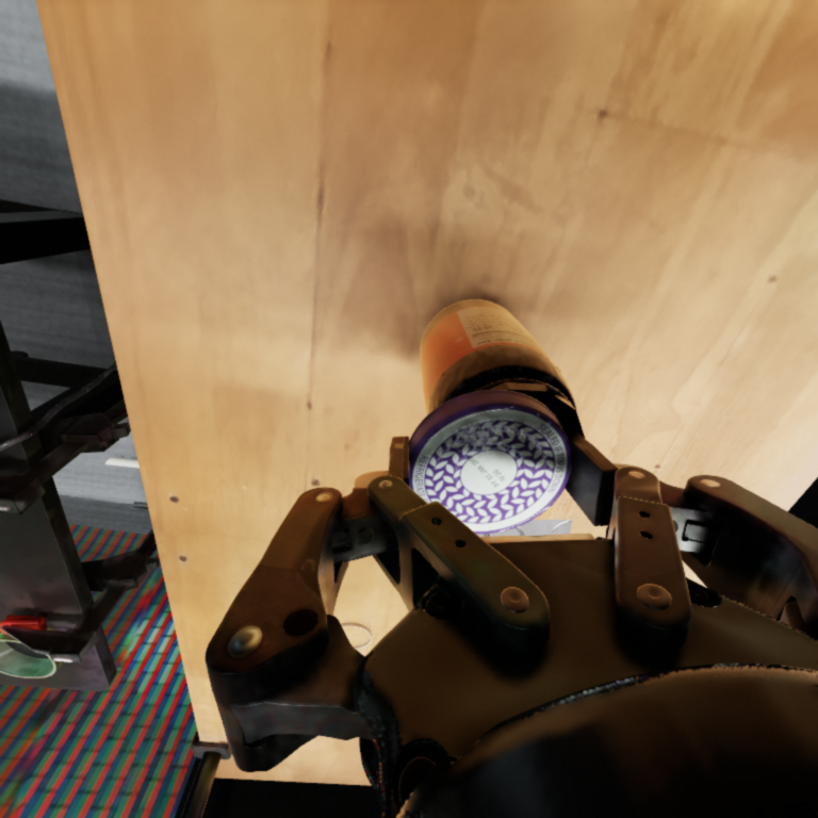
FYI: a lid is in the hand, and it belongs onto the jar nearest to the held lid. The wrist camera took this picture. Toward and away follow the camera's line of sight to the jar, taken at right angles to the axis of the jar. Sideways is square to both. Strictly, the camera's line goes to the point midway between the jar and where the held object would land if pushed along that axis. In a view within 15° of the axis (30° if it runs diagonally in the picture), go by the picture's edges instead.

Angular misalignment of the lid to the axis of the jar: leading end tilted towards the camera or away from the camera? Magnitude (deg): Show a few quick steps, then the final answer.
If it were straight, the lid would be seen about 39° from end-on
It's seen about 39° from end-on
Its rear end leans 39 - 39 = 0°
Answer: 0°

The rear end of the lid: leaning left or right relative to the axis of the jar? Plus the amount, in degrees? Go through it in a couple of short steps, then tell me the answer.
Leading end at [484, 460]
10 mm back along its center line: [489, 475]
If it were straight, that would be at [489, 475]
The difference has a component of 0.4 px right
At about 2.55 px/mm, that's 0.4 / 2.55 = 0.2 mm
Its rear end leans asin(0.2 / 10) = 1° that way, so its leading end points left
Answer: 1° right

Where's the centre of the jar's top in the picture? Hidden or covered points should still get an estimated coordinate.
[514, 450]

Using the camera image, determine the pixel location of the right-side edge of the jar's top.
[583, 427]

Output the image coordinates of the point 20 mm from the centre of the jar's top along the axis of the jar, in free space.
[527, 480]

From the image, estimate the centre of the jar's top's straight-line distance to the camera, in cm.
17.3 cm

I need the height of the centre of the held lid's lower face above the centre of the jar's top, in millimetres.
7.0

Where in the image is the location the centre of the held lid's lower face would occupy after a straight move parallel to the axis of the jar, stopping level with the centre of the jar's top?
[481, 450]
